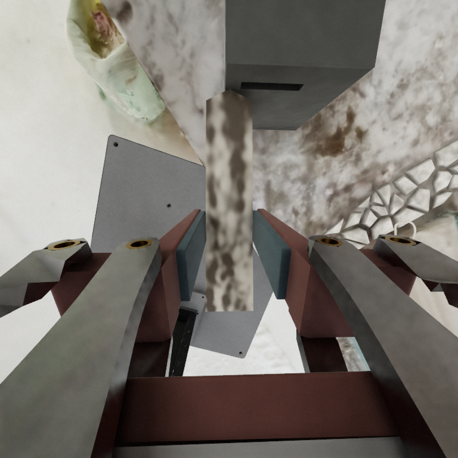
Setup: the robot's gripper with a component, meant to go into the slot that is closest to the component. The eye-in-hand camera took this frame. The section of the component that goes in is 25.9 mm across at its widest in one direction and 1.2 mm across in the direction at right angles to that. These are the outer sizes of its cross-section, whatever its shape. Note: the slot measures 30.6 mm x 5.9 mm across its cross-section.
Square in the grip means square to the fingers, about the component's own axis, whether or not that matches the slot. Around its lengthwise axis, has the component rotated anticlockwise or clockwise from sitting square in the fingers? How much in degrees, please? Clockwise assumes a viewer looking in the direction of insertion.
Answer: 0°
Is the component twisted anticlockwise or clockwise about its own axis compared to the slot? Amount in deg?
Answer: Anticlockwise, 1°
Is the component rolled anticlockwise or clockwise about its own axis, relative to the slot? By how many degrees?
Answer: Anticlockwise, 1°
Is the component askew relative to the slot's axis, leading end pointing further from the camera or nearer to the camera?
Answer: Nearer
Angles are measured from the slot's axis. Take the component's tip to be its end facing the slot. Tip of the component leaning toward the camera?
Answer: Yes
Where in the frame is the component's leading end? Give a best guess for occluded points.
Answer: [229, 89]
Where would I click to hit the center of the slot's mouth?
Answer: [271, 86]
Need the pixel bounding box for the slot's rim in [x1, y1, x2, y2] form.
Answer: [240, 81, 304, 90]
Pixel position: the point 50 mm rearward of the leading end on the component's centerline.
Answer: [229, 189]
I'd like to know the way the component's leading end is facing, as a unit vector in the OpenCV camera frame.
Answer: [0.00, -0.95, -0.30]
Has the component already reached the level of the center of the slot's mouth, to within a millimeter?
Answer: Yes
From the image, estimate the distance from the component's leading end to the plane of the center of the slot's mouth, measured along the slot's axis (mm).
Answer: 0 mm
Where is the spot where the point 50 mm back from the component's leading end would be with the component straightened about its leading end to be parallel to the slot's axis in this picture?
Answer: [228, 189]
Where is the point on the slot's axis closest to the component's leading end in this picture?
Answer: [271, 86]
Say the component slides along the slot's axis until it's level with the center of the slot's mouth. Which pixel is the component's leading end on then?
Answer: [229, 89]
